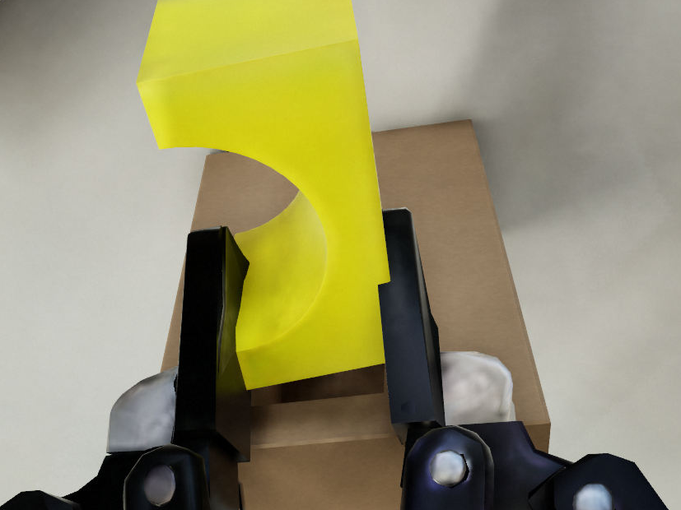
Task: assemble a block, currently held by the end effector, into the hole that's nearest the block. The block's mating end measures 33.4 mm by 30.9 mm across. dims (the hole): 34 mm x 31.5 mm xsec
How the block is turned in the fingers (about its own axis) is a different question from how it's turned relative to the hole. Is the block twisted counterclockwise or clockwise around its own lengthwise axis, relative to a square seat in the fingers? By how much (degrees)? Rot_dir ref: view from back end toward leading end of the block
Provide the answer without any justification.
6° counterclockwise
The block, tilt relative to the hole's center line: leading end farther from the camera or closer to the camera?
Closer
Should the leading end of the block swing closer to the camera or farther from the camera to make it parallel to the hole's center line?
Farther
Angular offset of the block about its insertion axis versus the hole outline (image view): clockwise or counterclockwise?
counterclockwise
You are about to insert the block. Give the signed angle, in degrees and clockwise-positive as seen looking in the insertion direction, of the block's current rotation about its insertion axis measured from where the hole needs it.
-6°
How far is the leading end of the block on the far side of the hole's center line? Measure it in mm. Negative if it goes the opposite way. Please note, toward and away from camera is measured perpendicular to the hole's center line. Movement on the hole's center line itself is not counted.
-9
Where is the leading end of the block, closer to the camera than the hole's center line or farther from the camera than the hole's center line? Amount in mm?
9 mm closer
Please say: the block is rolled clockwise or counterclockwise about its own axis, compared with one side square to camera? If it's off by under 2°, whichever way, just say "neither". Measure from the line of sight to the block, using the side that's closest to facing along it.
Clockwise
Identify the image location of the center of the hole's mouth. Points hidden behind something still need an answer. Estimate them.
(320, 334)
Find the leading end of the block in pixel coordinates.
(322, 311)
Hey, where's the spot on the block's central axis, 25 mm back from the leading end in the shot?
(299, 211)
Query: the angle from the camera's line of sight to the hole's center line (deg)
39
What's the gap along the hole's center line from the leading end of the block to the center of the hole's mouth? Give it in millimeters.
18 mm
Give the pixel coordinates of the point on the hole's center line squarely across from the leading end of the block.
(305, 281)
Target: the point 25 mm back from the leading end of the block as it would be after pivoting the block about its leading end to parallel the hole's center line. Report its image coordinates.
(297, 219)
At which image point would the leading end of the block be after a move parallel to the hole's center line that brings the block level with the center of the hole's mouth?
(336, 364)
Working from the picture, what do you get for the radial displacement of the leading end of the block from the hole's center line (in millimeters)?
9
